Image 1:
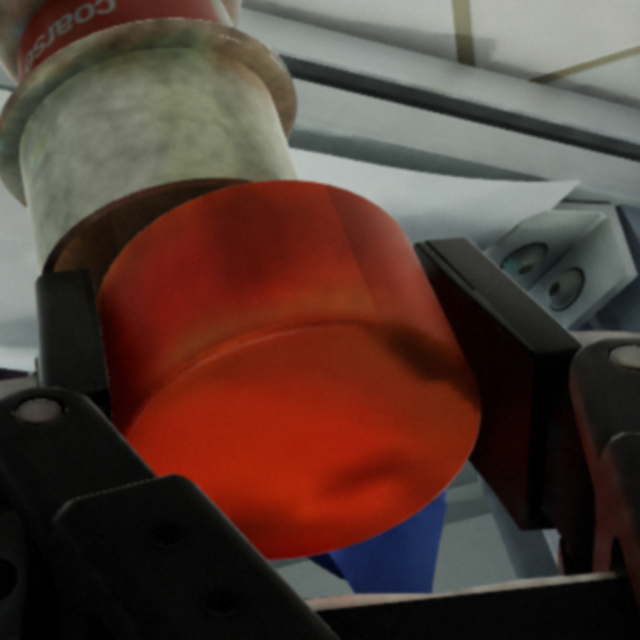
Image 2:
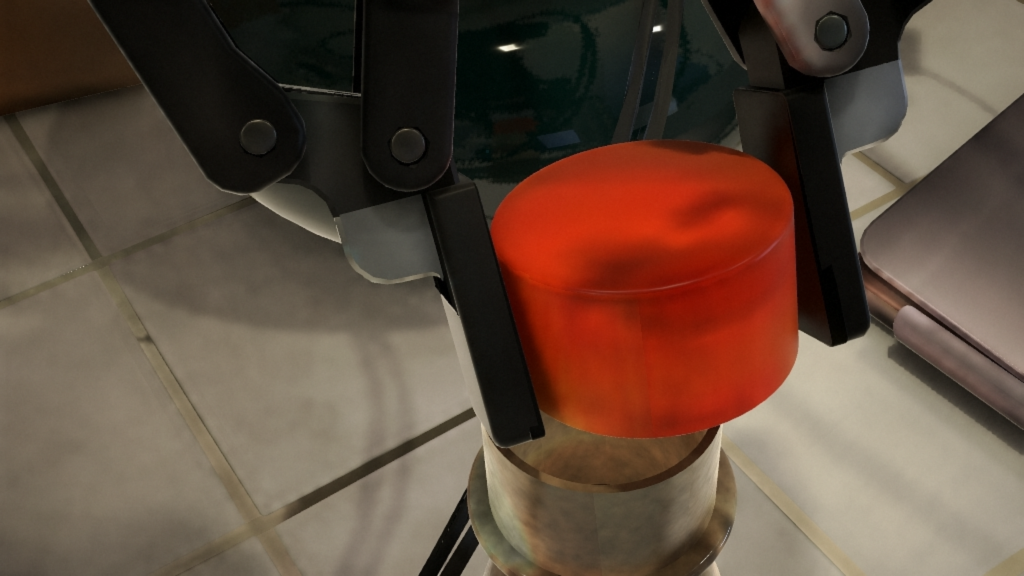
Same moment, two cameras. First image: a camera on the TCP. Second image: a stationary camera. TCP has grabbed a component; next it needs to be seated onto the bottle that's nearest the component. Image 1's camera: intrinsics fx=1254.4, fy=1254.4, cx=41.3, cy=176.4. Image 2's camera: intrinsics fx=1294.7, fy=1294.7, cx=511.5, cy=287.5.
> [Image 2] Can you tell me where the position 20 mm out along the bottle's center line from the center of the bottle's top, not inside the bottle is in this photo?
(600, 302)
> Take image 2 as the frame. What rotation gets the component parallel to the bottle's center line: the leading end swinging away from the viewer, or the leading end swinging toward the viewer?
away
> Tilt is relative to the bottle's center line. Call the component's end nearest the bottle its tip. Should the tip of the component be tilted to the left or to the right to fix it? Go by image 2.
The tip should be tilted to the left.
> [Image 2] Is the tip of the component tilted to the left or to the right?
The tip is tilted to the right.
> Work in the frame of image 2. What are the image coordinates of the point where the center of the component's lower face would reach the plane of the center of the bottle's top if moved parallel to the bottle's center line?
(652, 380)
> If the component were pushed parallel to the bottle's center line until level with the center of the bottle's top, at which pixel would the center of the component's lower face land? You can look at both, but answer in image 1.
(241, 260)
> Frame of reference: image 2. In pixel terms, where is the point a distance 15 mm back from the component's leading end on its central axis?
(644, 264)
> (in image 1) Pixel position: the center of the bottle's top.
(179, 268)
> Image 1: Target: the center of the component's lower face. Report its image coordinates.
(255, 306)
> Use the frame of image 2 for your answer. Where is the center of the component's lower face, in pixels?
(654, 347)
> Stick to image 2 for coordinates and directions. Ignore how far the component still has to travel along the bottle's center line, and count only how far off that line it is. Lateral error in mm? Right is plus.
8 mm
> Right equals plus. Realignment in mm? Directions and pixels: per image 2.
-8 mm
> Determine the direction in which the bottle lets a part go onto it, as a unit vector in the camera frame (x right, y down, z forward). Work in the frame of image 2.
[0.05, 0.71, 0.70]
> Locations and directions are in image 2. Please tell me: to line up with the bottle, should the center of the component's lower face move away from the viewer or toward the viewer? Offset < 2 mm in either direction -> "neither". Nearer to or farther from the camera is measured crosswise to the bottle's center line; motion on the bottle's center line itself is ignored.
toward
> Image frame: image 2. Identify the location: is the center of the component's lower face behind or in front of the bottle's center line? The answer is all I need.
behind
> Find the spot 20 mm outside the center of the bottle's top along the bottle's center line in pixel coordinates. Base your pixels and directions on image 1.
(212, 398)
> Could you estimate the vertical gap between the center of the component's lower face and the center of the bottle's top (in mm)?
7
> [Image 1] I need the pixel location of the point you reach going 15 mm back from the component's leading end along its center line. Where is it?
(281, 391)
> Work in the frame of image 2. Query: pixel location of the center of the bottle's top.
(600, 393)
